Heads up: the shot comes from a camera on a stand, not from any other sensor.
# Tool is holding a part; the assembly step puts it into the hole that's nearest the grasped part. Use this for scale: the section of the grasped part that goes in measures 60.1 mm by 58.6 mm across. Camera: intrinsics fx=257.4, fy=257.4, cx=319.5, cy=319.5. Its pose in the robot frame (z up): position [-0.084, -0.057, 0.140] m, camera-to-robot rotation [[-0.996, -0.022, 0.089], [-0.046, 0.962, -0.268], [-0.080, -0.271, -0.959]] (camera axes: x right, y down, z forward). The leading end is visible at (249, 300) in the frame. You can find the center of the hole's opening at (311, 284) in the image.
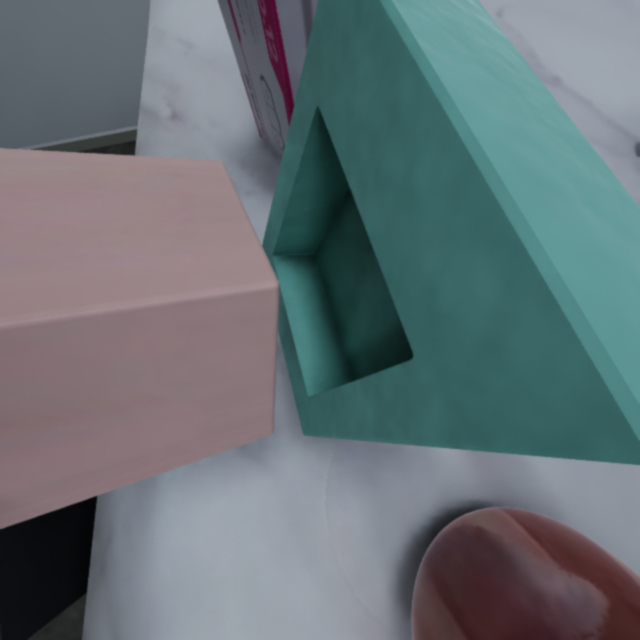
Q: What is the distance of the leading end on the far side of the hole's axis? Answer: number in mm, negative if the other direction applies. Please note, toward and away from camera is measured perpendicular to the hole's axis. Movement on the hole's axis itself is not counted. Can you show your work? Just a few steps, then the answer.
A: Leading end at (249, 300), hole at (311, 284)
Gap along the axis ≈ 17.3 mm
Pushed straight in, it lands at (302, 295)
Its miss has a component of 10.2 px away from the camera
Scale that way ≈ 1.21 px/mm
Offset = 10.2 / 1.21 = 8.4 mm
=> 8.4
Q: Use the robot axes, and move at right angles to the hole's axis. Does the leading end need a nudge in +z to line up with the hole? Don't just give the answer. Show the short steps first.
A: Move down in the image ≈ -3.1 mm, along [-0.11, 0.91, -0.39]
Move away from the camera ≈ -8.5 mm, along [0.50, -0.29, -0.82]
z: -3.1 × -0.39 + -8.5 × -0.82 = 8.2 mm
=> yes
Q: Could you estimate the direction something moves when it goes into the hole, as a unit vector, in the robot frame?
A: [-0.86, -0.28, -0.43]
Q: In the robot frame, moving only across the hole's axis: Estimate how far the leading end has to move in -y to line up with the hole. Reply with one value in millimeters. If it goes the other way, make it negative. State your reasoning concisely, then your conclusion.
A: Move down in the image ≈ -3.1 mm, along [-0.11, 0.91, -0.39]
Move away from the camera ≈ -8.5 mm, along [0.50, -0.29, -0.82]
y: -3.1 × 0.91 + -8.5 × -0.29 = -0.4 mm
=> 0.4
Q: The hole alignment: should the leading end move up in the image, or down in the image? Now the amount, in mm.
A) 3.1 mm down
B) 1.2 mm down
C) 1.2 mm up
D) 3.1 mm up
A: D
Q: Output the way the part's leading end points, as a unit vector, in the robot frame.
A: [-0.87, -0.31, -0.38]
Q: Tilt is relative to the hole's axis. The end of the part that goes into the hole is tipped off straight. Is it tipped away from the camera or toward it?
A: toward
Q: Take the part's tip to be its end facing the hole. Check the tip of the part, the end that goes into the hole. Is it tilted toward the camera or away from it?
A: Toward the camera
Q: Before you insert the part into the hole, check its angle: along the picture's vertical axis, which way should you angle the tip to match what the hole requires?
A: Down
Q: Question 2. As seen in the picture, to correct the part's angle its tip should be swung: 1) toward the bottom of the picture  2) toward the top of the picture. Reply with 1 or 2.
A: 1
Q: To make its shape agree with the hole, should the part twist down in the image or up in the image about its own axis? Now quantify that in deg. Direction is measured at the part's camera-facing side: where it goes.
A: 24° down
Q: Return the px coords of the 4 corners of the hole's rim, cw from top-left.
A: (317, 103), (417, 360), (308, 397), (272, 255)
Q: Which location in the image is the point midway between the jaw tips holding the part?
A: (13, 363)
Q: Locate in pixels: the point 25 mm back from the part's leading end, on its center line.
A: (153, 314)
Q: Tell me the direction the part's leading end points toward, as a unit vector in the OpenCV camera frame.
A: [0.91, -0.18, 0.37]
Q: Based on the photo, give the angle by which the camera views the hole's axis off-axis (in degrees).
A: 67
